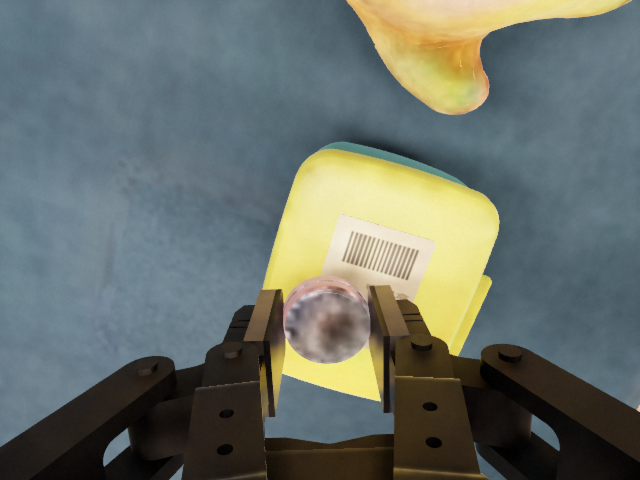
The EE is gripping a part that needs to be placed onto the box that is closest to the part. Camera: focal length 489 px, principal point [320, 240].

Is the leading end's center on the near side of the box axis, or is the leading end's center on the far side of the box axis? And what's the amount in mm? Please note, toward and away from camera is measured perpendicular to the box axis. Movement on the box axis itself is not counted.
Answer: 1.0 mm to the far side
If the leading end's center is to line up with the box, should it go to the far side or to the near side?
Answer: near side
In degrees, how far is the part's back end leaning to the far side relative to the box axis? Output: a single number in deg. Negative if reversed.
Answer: -0.8
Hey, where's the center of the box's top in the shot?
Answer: [367, 297]
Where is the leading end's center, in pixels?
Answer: [325, 314]
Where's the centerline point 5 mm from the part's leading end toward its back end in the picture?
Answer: [325, 322]
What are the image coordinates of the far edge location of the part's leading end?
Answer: [324, 352]
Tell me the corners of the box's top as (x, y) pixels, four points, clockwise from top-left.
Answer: [313, 174], [489, 226], [412, 401], [261, 358]
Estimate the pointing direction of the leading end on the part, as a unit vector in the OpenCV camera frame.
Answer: [0.00, -0.34, 0.94]
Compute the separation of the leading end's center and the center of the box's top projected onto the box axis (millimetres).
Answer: 11.8
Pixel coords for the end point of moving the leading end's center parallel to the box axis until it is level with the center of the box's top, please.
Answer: [327, 297]
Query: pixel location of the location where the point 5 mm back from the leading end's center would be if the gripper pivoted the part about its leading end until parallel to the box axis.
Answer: [324, 322]
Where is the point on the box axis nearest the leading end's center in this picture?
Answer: [368, 314]
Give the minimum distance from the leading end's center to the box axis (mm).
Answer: 13.8
